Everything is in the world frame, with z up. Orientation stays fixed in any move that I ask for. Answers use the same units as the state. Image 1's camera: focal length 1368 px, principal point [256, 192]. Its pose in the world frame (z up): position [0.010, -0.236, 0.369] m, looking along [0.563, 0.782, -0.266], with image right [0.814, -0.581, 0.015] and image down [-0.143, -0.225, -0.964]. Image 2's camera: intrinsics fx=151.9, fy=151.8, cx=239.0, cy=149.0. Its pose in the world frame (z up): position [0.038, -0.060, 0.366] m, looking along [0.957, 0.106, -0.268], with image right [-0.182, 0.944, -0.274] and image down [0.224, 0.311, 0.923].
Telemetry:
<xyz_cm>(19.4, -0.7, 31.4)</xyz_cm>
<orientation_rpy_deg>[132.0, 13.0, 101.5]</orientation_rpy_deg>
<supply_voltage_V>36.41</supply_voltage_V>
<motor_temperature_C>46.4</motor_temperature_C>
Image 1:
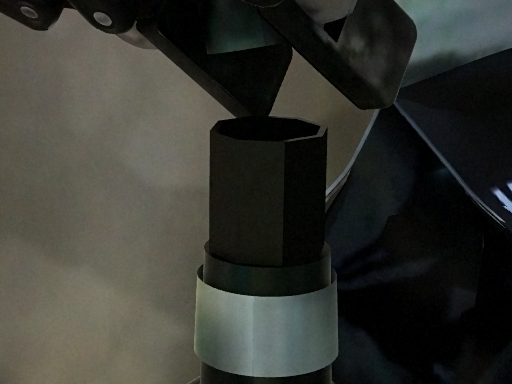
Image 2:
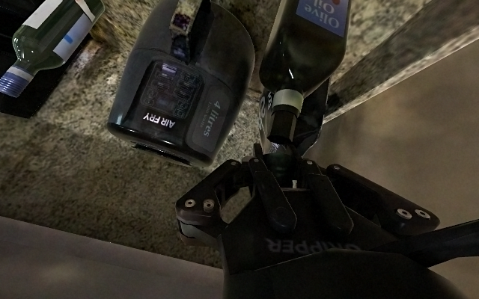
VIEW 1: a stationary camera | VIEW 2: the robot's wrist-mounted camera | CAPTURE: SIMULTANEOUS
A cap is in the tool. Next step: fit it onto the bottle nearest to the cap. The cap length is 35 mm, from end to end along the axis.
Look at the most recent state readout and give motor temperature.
46.4 C
